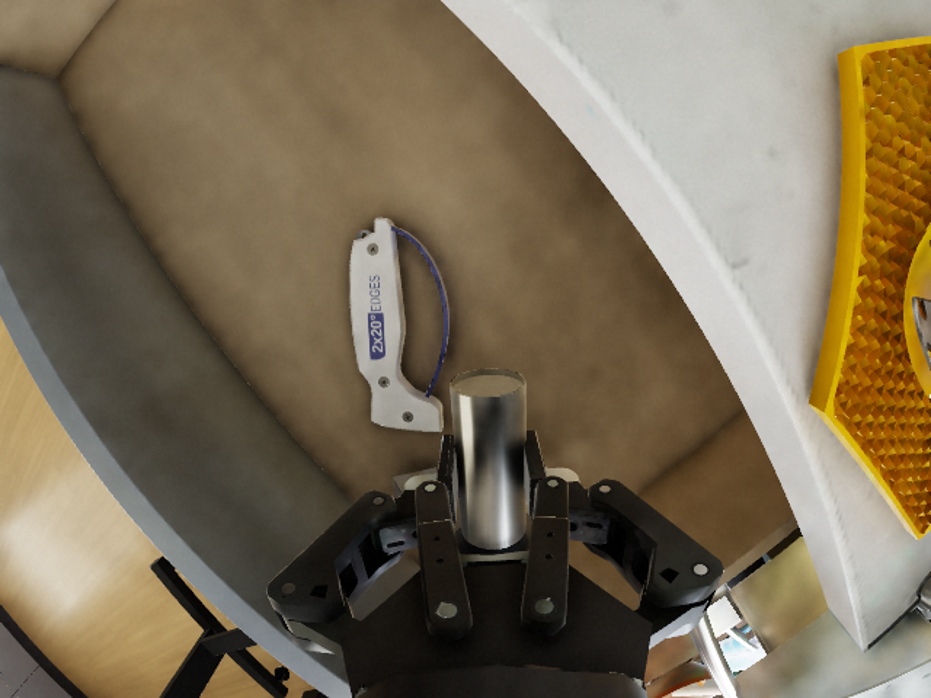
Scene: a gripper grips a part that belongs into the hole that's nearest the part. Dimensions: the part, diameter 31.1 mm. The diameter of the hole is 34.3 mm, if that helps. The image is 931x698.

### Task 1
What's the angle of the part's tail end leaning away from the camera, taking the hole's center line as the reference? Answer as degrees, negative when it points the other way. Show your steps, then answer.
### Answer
If it were straight, the part would be seen about 55° from end-on
It's seen about 49° from end-on
Its tail end leans 55 - 49 = 6° nearer to the camera, so its leading end points further from the camera
Final answer: -6
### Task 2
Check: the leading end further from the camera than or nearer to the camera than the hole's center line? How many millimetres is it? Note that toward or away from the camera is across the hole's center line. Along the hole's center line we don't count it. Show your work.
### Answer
Leading end at (493, 528), hole at (489, 540)
Gap along the axis ≈ 9.1 mm
Pushed straight in, it lands at (494, 542)
Its miss has a component of 2.2 px nearer to the camera
Scale that way ≈ 1.17 px/mm
Offset = 2.2 / 1.17 = 1.9 mm
Final answer: 1.9 mm nearer
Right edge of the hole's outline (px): (523, 539)
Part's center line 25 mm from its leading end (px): (492, 487)
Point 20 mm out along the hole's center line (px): (487, 508)
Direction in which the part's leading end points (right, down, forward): [0.06, 0.95, 0.31]
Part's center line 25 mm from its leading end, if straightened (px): (492, 484)
